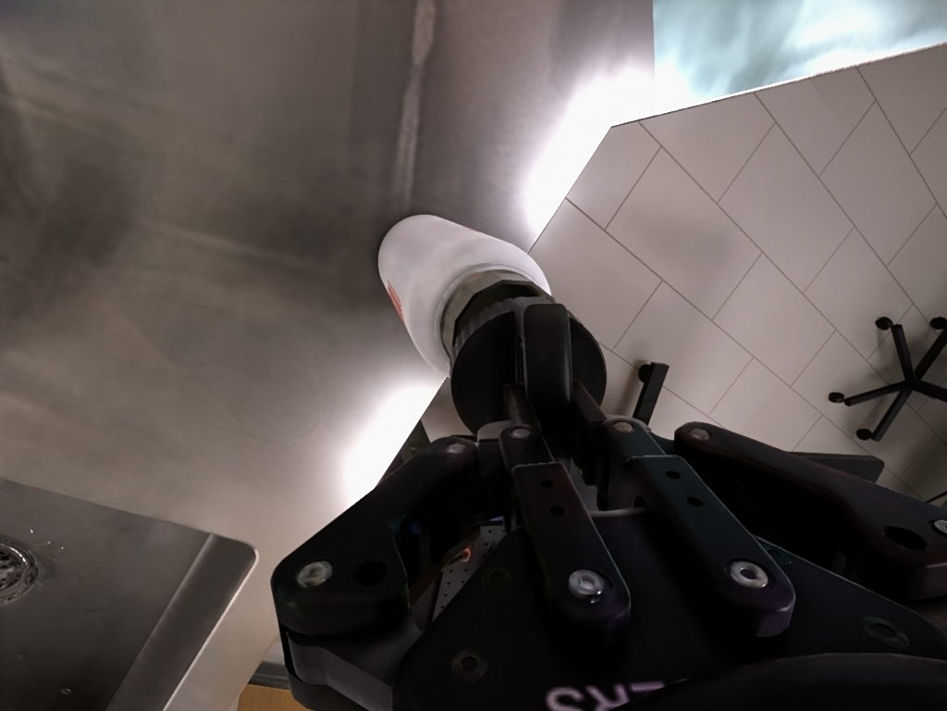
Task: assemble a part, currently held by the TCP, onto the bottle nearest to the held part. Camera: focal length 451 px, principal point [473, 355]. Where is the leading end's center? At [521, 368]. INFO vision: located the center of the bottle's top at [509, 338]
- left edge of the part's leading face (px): [448, 370]
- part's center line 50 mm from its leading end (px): [542, 414]
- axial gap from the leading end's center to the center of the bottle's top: 25.7 mm
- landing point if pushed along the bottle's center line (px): [503, 349]
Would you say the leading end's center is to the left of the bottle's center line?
yes
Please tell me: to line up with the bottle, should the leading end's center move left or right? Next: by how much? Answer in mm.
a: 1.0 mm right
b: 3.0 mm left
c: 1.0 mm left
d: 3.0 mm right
d
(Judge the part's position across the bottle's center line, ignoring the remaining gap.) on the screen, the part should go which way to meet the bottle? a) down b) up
b
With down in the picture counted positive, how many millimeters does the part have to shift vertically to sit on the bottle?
-6.0 mm
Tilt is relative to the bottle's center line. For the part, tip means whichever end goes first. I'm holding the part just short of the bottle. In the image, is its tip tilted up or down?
Down
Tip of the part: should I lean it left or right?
Left.
